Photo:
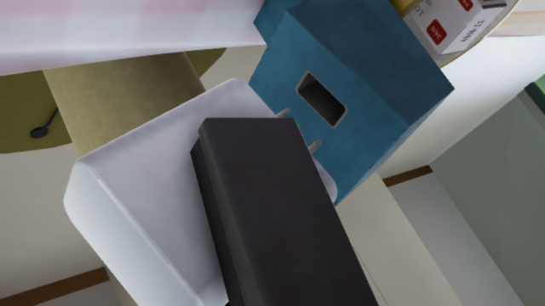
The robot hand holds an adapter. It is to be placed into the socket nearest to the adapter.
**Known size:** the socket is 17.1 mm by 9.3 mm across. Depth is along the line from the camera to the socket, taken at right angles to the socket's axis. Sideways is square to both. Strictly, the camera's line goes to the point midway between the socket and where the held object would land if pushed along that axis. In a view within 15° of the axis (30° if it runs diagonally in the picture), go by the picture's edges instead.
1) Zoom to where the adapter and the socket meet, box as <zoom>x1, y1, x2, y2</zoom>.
<zoom>120, 0, 390, 270</zoom>
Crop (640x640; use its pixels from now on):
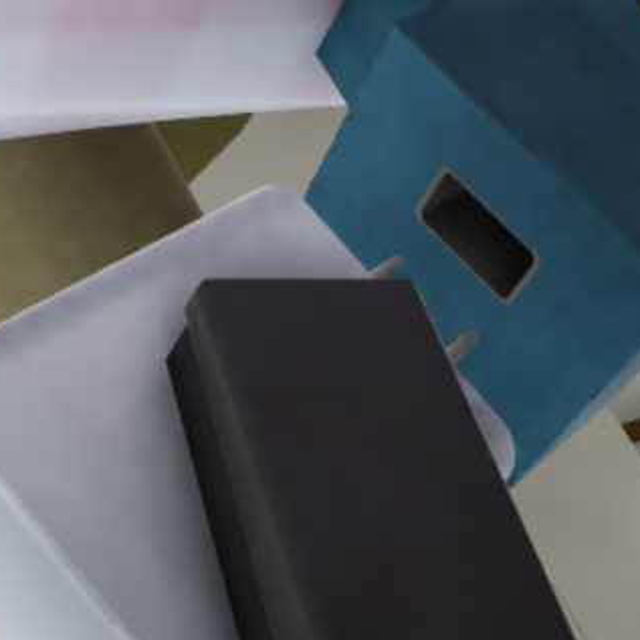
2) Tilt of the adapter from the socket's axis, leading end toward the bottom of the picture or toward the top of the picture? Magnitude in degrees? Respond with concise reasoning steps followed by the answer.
Leading end at (428, 308)
50 mm back along its center line: (130, 511)
If it were straight, that would be at (126, 502)
The difference has a component of 9.5 px toward the bottom of the picture
At about 10.21 px/mm, that's 9.5 / 10.21 = 0.9 mm
Its back end leans asin(0.9 / 50) = 1° that way, so its leading end points toward the top of the picture
So: 1° up
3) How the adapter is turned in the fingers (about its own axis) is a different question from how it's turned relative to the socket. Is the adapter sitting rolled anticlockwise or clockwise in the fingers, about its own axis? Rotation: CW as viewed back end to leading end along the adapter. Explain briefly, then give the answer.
Across its leading end, its midline runs from (388, 267) to (469, 349)
Square in the fingers, that would run from (390, 265) to (468, 351)
So it's rolled about 3° anticlockwise
So: anticlockwise
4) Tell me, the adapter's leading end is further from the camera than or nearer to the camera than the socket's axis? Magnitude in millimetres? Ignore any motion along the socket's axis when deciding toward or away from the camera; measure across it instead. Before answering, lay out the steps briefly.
Leading end at (428, 308), socket at (476, 236)
Gap along the axis ≈ 16.9 mm
Pushed straight in, it lands at (503, 260)
Its miss has a component of 11.0 px nearer to the camera
Scale that way ≈ 5.71 px/mm
Offset = 11.0 / 5.71 = 1.9 mm
So: 1.9 mm nearer
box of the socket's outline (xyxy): [418, 169, 537, 301]
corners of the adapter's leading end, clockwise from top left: (400, 249), (483, 333), (457, 365), (377, 283)
